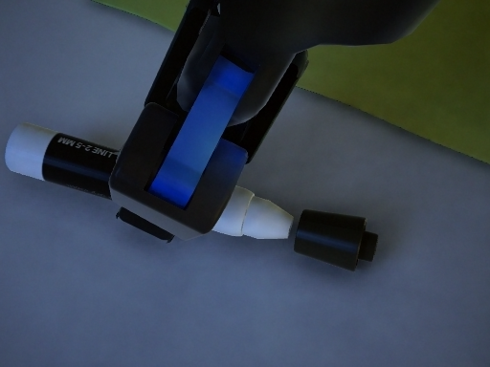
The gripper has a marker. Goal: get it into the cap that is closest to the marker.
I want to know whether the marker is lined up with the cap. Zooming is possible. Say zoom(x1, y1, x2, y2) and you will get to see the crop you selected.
zoom(230, 180, 340, 290)
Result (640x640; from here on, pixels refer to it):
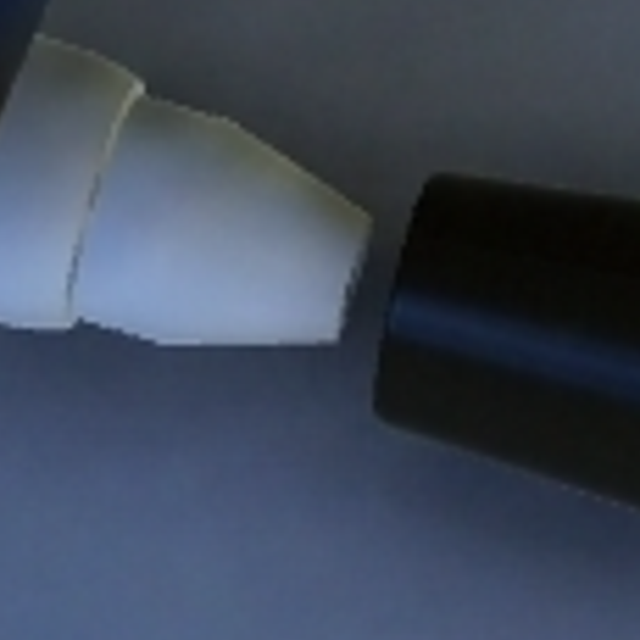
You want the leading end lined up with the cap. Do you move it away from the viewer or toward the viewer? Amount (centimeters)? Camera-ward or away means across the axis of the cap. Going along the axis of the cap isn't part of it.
Hard to tell from this view: probably between 0.10 cm toward and 1.20 cm away. I'd look again from closer, or from another side.
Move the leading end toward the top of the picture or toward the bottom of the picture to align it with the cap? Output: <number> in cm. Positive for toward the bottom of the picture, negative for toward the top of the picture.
+0.03
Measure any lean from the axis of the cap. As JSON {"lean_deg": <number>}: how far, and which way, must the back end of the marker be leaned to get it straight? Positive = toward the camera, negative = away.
{"lean_deg": -3}
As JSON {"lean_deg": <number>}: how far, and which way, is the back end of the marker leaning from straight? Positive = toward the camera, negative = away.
{"lean_deg": 3}
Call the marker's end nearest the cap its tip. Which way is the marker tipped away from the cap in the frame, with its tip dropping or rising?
dropping
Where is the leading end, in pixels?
[354, 279]
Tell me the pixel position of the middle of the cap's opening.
[406, 296]
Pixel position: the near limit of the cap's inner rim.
[392, 292]
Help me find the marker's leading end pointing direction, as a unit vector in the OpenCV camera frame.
[0.95, 0.28, -0.14]
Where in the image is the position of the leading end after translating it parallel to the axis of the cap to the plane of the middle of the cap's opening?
[402, 290]
